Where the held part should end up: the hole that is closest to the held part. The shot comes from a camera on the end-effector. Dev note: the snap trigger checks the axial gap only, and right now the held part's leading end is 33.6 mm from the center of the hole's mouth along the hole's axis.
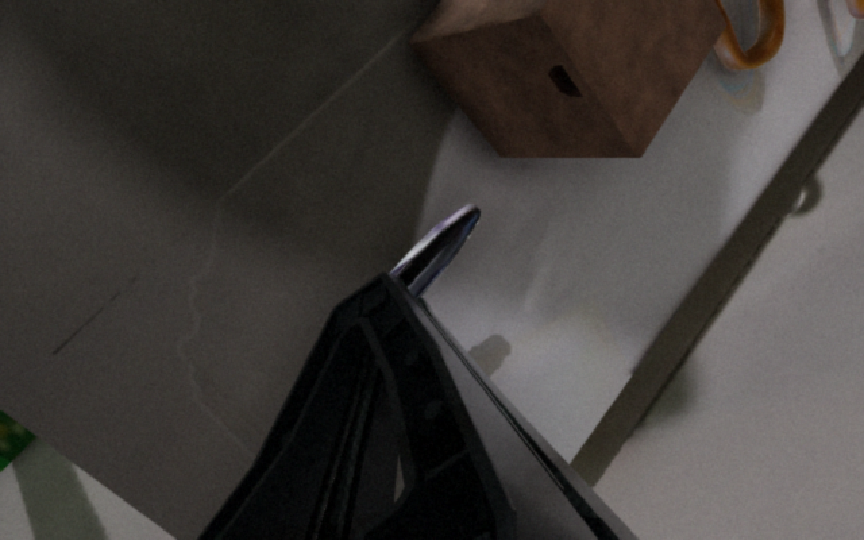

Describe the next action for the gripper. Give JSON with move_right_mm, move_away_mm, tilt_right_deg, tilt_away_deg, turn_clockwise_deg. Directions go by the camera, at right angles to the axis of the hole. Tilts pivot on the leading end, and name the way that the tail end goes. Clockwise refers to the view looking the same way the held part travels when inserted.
{"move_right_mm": 0.2, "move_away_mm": 1.9, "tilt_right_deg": 7, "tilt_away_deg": -12, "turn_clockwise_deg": 0}

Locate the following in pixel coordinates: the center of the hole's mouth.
[563, 82]

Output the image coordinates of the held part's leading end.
[474, 206]

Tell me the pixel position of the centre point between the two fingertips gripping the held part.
[383, 309]

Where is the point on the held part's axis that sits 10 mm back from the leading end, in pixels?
[438, 245]

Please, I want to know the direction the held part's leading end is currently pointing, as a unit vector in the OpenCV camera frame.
[0.67, -0.74, 0.06]

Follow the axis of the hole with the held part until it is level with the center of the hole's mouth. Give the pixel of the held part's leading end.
[565, 77]
